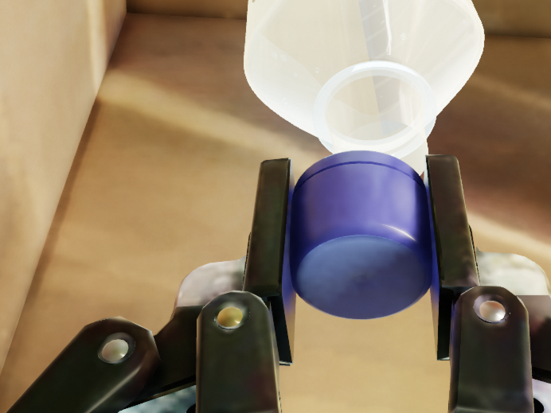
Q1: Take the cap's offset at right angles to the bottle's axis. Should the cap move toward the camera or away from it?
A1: away
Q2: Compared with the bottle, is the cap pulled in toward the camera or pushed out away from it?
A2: Pulled in
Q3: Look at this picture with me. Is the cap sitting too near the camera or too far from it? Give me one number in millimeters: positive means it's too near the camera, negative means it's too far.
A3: +8.8 mm
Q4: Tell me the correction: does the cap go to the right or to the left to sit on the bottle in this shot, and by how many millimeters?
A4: To the right, 6.5 millimeters
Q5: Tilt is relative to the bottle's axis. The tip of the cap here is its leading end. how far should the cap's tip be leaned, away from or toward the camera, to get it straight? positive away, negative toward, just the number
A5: +2.7°
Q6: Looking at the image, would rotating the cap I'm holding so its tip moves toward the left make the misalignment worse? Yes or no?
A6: No
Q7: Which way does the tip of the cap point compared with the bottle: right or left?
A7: Right
